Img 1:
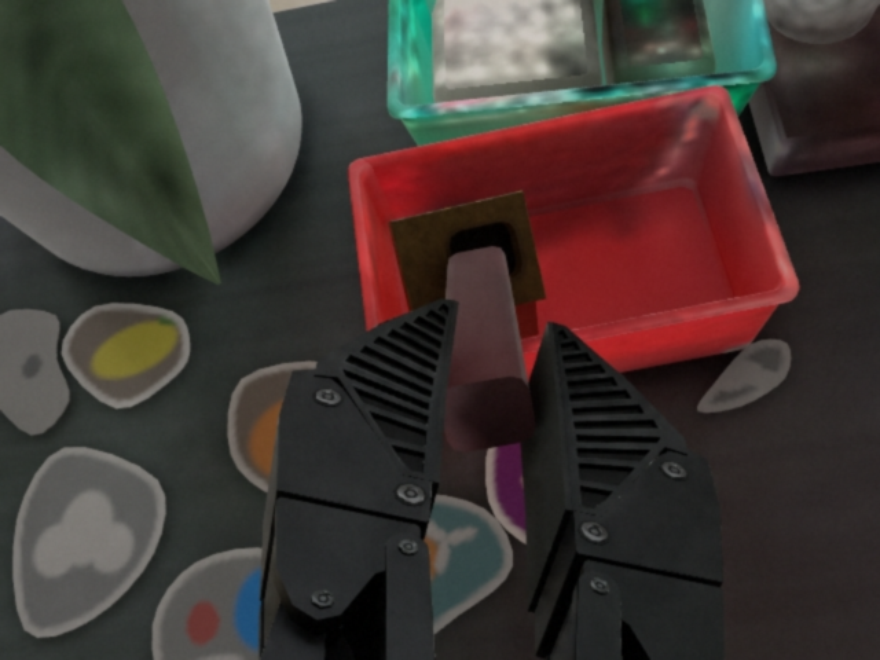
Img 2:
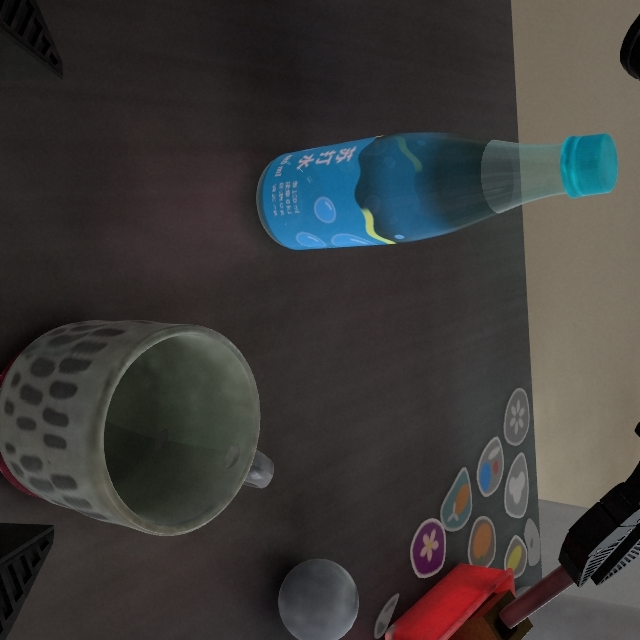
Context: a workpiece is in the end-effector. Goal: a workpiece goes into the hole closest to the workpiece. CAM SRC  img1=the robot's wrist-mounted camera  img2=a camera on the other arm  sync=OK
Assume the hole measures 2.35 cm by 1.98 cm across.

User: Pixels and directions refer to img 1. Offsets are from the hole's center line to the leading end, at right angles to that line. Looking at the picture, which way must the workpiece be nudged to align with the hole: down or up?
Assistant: Up
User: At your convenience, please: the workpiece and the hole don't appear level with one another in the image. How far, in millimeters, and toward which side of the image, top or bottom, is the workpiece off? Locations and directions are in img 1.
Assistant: Toward the bottom, 6 mm
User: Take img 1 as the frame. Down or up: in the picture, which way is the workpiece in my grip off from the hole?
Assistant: down
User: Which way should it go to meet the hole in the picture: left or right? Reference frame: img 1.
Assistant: Right
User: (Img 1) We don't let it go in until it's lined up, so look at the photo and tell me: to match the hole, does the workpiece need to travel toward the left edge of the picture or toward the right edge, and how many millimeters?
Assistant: Toward the right edge, 3 mm
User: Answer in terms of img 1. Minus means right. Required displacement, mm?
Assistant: -3 mm
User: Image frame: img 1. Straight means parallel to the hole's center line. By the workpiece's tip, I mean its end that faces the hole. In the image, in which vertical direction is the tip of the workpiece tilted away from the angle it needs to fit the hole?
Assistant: Up
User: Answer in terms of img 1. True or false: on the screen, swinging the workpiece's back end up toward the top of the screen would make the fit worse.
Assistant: False
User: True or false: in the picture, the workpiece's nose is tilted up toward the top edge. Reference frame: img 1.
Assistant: True
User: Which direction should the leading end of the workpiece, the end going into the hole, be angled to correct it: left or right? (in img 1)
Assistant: left
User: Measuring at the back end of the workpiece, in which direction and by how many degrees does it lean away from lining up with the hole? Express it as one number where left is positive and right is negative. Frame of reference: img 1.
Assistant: +7°
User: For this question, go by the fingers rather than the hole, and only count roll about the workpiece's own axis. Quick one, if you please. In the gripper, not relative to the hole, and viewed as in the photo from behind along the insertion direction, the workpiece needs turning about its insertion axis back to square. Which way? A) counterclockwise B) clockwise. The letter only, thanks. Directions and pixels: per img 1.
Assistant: B
